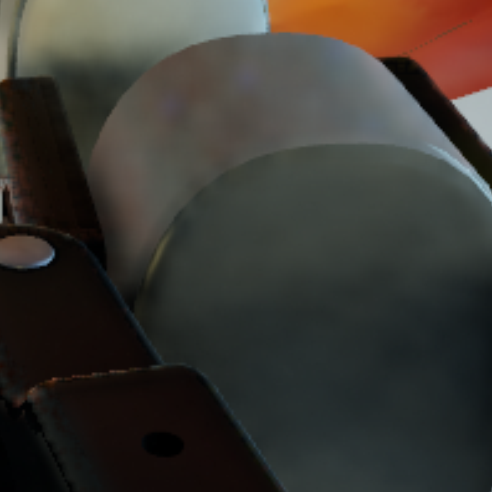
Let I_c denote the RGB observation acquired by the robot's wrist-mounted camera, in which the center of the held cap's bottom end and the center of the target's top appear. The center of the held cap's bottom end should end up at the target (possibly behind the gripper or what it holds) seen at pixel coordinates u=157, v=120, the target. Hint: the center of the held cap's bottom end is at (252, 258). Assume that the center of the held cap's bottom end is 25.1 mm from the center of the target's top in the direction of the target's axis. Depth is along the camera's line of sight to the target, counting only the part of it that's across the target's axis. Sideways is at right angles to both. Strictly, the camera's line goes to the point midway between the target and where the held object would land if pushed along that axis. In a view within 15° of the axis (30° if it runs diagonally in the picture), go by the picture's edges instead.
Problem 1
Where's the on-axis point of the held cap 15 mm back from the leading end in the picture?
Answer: (300, 351)
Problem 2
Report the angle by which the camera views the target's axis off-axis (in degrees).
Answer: 29
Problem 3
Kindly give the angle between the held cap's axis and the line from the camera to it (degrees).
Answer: 33
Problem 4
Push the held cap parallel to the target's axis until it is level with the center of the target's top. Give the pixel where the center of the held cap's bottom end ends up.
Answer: (188, 134)
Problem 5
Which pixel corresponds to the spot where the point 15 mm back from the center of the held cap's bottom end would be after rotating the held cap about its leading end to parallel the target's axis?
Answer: (301, 353)
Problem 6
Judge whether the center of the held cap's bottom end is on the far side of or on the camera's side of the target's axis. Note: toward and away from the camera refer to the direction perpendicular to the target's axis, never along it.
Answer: far side
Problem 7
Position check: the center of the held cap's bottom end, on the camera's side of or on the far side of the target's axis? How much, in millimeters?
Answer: 3 mm to the far side
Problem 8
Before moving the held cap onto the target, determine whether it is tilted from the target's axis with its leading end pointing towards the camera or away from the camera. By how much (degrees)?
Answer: 1 deg away
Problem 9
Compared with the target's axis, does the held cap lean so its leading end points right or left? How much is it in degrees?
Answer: 0 deg
